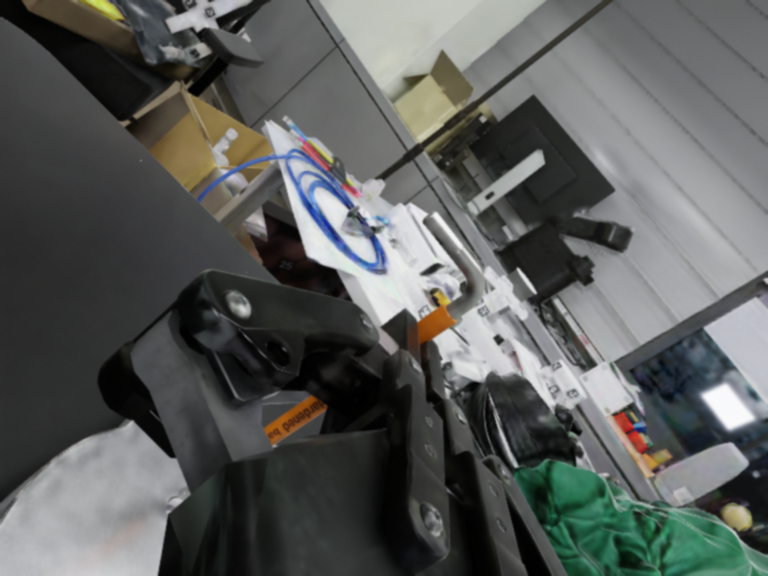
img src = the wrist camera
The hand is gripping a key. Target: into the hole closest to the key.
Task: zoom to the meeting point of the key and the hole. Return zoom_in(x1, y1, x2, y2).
zoom_in(120, 460, 220, 560)
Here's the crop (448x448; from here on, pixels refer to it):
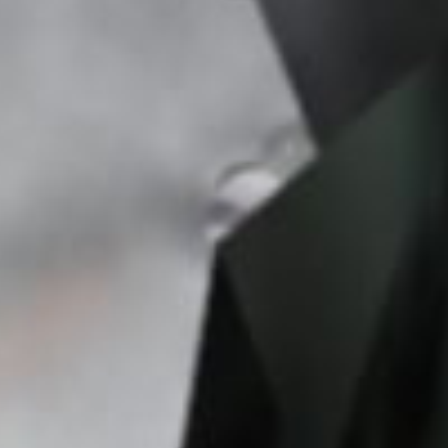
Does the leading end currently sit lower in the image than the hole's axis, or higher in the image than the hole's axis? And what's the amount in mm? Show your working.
Leading end at (278, 159), hole at (266, 228)
Gap along the axis ≈ 5.4 mm
Pushed straight in, it lands at (240, 185)
Its miss has a component of 50.2 px up in the image
Scale that way ≈ 10.66 px/mm
Offset = 50.2 / 10.66 = 4.7 mm
Answer: higher, 4.7 mm
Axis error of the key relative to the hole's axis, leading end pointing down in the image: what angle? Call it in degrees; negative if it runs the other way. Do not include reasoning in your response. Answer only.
0
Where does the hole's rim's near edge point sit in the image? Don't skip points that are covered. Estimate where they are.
(222, 259)
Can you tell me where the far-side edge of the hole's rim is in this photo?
(307, 199)
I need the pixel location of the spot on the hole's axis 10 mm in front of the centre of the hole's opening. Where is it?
(336, 180)
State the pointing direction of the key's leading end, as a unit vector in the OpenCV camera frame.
[-0.76, 0.56, 0.32]
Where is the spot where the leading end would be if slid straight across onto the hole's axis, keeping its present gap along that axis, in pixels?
(304, 202)
